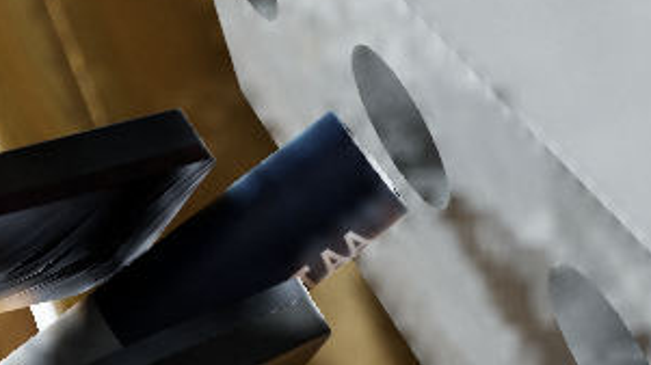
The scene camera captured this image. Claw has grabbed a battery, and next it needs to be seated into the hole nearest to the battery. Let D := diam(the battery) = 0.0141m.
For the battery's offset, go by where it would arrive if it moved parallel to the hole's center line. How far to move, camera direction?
1.6 mm toward the camera.
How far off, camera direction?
1.6 mm too far from the camera.
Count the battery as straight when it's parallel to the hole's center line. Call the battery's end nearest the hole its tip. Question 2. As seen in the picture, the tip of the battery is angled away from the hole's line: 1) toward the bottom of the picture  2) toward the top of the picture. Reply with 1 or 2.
2
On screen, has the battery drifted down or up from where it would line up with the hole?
Down
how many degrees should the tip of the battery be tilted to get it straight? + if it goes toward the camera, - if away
-16°
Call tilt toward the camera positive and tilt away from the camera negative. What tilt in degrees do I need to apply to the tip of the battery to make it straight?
-16°
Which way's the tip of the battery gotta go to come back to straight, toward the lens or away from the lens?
Away
